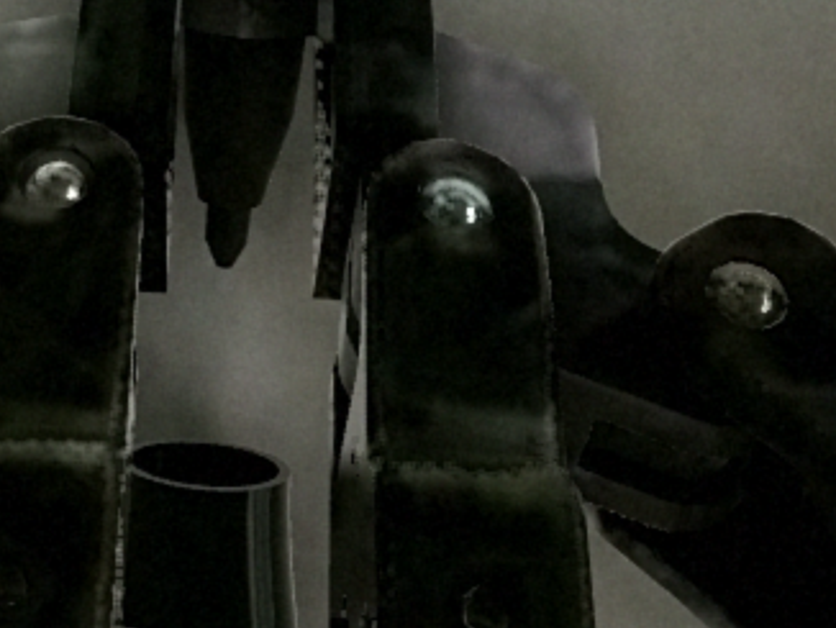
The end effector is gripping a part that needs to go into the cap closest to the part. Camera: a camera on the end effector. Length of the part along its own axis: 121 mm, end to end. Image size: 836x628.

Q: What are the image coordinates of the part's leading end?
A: (223,268)
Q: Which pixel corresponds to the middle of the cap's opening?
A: (204,464)
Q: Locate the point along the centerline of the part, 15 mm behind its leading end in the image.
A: (237,111)
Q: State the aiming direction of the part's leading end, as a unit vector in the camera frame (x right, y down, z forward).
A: [-0.08, 0.97, 0.23]
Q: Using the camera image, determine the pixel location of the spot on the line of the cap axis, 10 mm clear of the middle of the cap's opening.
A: (213,355)
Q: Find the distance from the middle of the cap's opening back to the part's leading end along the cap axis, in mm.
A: 17 mm
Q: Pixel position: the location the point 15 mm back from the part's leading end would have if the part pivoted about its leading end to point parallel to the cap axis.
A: (237,105)
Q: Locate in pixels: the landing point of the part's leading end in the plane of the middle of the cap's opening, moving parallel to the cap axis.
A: (208,455)
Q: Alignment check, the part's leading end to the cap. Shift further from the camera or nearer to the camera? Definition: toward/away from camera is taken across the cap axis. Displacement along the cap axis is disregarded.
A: Nearer
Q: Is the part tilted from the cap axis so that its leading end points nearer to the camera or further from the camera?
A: Further
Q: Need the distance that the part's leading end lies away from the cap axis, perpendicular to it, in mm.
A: 3 mm
